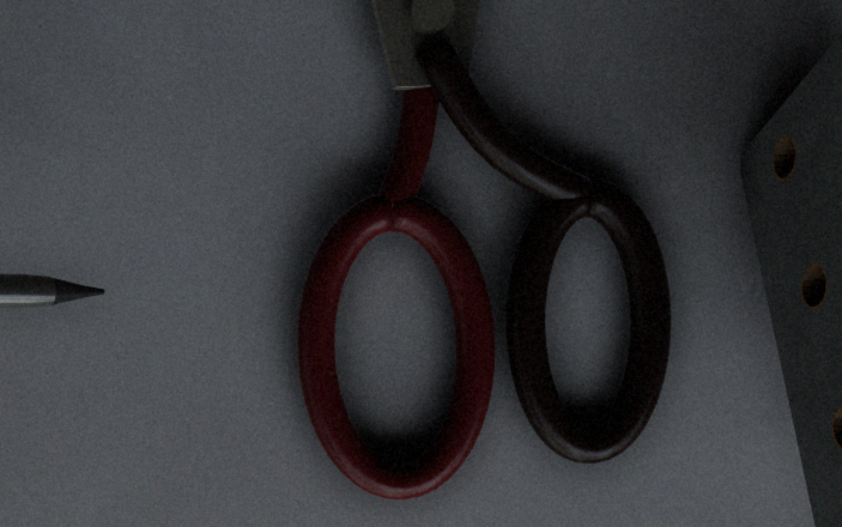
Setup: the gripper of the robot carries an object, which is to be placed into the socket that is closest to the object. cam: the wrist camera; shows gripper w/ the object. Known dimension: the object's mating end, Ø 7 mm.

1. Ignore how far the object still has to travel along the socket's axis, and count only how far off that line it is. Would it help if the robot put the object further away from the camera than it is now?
No
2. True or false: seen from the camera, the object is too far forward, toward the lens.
False
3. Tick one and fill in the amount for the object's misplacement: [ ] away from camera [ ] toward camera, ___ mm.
Away from camera, 3.4 mm
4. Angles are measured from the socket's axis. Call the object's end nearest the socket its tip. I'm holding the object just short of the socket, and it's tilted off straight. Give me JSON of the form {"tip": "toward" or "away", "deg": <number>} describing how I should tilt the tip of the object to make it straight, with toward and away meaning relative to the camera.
{"tip": "toward", "deg": 35}
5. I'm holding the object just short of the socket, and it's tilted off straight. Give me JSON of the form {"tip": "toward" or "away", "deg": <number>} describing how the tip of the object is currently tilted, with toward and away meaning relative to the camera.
{"tip": "away", "deg": 35}
